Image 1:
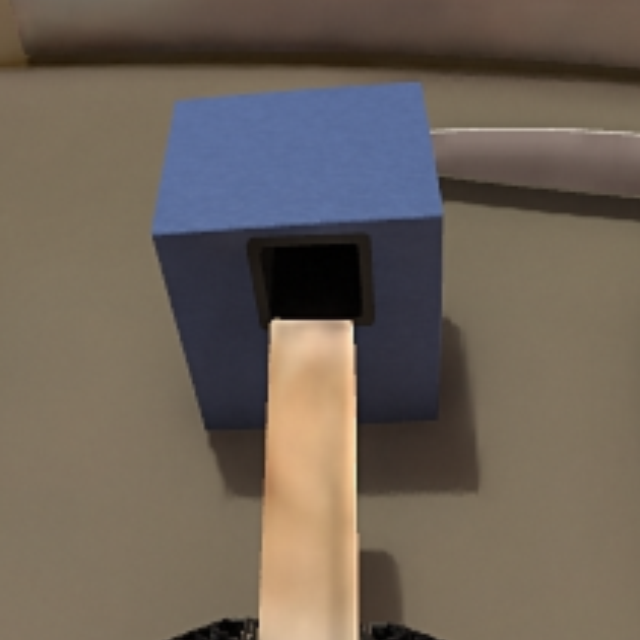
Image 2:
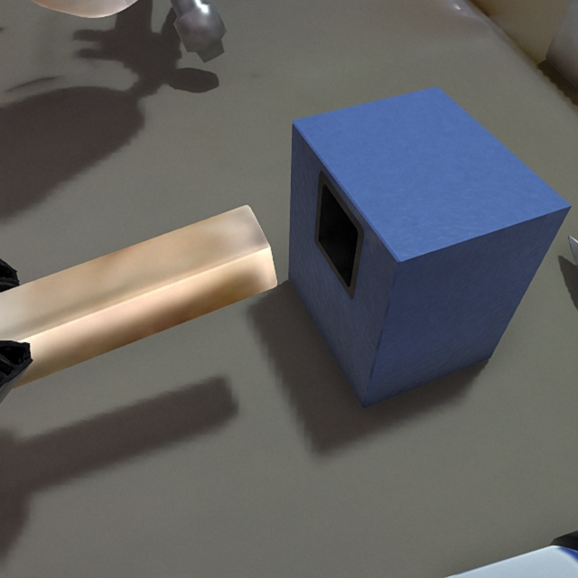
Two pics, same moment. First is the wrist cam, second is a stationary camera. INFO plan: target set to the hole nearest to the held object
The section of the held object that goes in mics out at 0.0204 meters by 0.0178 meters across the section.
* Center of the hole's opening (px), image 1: [312, 283]
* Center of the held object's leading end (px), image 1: [313, 342]
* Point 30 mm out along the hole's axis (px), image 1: [312, 379]
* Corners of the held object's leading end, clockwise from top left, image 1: [270, 317], [353, 316], [352, 366], [276, 366]
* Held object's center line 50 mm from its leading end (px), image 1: [308, 557]
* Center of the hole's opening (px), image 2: [336, 236]
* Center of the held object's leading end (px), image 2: [263, 245]
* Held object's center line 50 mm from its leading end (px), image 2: [97, 308]
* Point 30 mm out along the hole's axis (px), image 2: [246, 263]
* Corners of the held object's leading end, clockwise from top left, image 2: [248, 202], [271, 245], [278, 286], [258, 245]
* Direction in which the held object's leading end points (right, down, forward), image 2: [0.92, -0.37, 0.15]
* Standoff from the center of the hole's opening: 0.025 m
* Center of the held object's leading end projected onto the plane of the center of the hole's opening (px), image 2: [339, 223]
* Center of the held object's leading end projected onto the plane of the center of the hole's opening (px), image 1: [313, 265]

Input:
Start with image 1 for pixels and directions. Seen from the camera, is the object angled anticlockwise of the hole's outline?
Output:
No

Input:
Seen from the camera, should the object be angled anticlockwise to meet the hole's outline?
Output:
Yes

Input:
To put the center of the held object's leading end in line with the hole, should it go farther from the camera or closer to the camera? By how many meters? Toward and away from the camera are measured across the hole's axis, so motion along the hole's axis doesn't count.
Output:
Farther, 0.006 m

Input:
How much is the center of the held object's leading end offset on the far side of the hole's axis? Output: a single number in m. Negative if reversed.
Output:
-0.006

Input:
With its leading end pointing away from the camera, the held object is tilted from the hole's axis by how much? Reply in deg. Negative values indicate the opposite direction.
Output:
-8

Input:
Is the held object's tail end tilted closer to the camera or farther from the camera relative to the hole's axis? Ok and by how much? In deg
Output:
Farther, 8°

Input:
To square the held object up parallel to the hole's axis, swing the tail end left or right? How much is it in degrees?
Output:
Right, 1°

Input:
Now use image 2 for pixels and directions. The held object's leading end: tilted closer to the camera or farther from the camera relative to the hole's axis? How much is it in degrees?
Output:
Closer, 7°

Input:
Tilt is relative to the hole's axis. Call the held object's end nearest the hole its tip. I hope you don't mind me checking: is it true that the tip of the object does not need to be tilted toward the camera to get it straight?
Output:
Yes
